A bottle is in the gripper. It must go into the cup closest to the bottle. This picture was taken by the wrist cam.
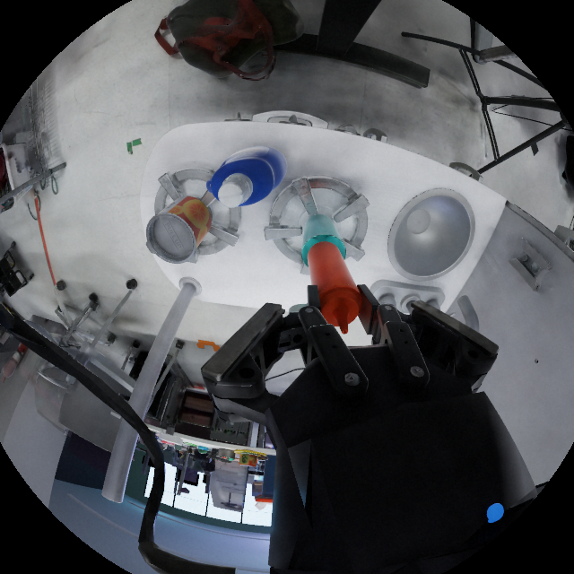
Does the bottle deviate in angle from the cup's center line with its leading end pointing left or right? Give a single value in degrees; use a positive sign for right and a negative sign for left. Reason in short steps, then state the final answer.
Leading end at (324, 256)
50 mm back along its center line: (331, 281)
If it were straight, that would be at (328, 288)
The difference has a component of 4.1 px right
At about 1.18 px/mm, that's 4.1 / 1.18 = 3.5 mm
Its tail end leans asin(3.5 / 50) = 4° that way, so its leading end points left
Answer: -4

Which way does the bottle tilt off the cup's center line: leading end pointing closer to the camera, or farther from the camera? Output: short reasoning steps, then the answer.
Leading end at (324, 256)
50 mm back along its center line: (331, 281)
If it were straight, that would be at (328, 288)
The difference has a component of 6.0 px closer to the camera
At about 0.9 px/mm, that's 6.0 / 0.9 = 6.7 mm
Its tail end leans asin(6.7 / 50) = 8° that way, so its leading end points farther from the camera
Answer: farther

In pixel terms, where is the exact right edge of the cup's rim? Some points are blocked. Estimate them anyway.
(345, 251)

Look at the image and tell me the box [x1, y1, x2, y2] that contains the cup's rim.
[302, 235, 345, 271]

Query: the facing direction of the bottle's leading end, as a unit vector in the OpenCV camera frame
[0.01, -0.53, 0.85]

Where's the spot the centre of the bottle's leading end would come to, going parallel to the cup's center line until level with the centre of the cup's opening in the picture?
(323, 254)
